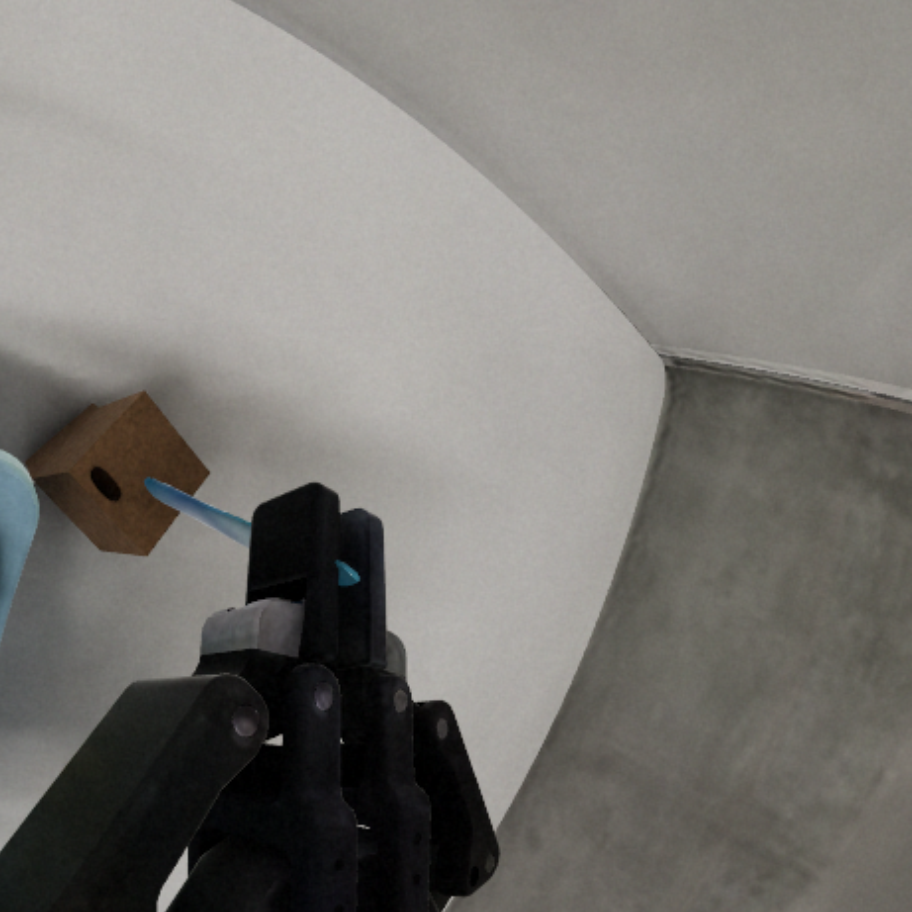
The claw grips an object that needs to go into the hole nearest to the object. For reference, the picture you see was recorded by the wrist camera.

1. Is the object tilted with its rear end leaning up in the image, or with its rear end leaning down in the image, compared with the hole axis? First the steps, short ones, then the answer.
Leading end at [148, 486]
50 mm back along its center line: [222, 522]
If it were straight, that would be at [238, 477]
The difference has a component of 42.0 px down in the image
At about 3.55 px/mm, that's 42.0 / 3.55 = 11.8 mm
Its rear end leans asin(11.8 / 50) = 14° that way, so its leading end points up in the image
Answer: Down
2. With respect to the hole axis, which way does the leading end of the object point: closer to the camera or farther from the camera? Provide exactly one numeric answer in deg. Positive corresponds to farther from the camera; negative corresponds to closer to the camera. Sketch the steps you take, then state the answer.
Leading end at [148, 486]
50 mm back along its center line: [222, 522]
If it were straight, that would be at [238, 477]
The difference has a component of 16.7 px closer to the camera
At about 2.76 px/mm, that's 16.7 / 2.76 = 6.1 mm
Its rear end leans asin(6.1 / 50) = 7° that way, so its leading end points farther from the camera
Answer: 7
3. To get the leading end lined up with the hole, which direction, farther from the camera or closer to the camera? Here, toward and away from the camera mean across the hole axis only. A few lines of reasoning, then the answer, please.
Leading end at [148, 486], hole at [106, 484]
Gap along the axis ≈ 20.6 mm
Pushed straight in, it lands at [122, 488]
Its miss has a component of 15.6 px farther from the camera
Scale that way ≈ 2.29 px/mm
Offset = 15.6 / 2.29 = 6.8 mm
Answer: Closer
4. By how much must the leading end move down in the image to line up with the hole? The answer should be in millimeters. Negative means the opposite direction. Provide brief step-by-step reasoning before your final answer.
Leading end at [148, 486], hole at [106, 484]
Gap along the axis ≈ 20.6 mm
Pushed straight in, it lands at [122, 488]
Its miss has a component of 5.6 px down in the image
Scale that way ≈ 2.63 px/mm
Offset = 5.6 / 2.63 = 2.1 mm
Answer: -2.1
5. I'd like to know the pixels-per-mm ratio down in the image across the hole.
2.7
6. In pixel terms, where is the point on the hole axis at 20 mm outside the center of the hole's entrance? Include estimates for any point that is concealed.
[130, 481]
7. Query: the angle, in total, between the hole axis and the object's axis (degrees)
15
